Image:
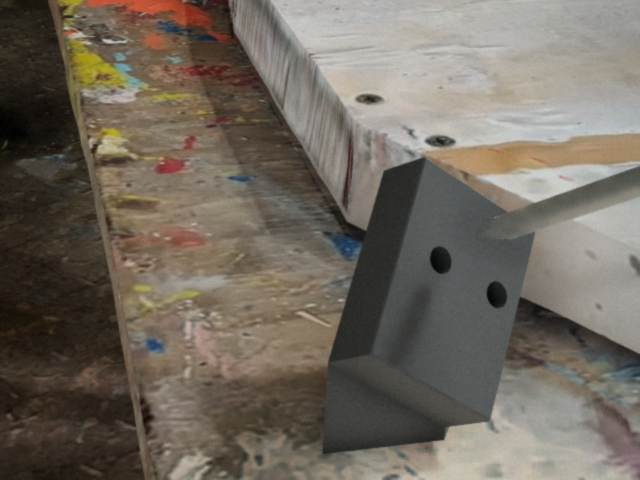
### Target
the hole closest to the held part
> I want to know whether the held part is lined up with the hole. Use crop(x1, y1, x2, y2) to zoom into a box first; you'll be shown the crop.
crop(410, 180, 590, 360)
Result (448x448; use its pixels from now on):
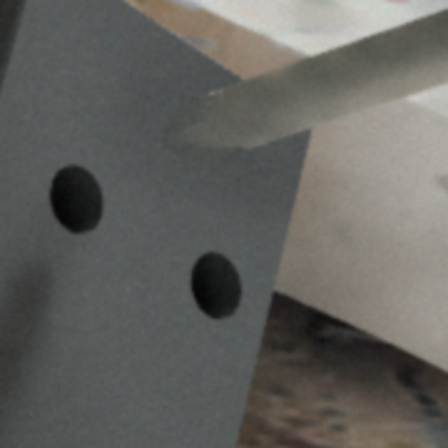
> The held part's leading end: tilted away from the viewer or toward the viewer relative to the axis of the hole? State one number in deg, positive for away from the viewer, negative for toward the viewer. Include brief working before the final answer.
If it were straight, the held part would be seen about 44° from end-on
It's seen about 41° from end-on
Its tail end leans 44 - 41 = 3° toward the viewer, so its leading end points away from the viewer
Answer: 3
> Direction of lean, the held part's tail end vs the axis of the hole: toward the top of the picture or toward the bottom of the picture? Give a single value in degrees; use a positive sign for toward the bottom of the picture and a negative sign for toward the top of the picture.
-2
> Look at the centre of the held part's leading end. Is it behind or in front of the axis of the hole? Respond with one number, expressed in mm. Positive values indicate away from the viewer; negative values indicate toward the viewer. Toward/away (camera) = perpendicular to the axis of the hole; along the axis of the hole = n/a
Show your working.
Leading end at (169, 140), hole at (76, 199)
Gap along the axis ≈ 11.6 mm
Pushed straight in, it lands at (85, 162)
Its miss has a component of 17.9 px away from the viewer
Scale that way ≈ 7.84 px/mm
Offset = 17.9 / 7.84 = 2.3 mm
Answer: 2.3
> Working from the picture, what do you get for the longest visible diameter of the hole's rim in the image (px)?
70
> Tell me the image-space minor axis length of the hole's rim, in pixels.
51
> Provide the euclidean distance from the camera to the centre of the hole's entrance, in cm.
35.7 cm
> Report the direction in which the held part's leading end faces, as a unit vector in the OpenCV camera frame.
[-0.54, 0.21, 0.82]
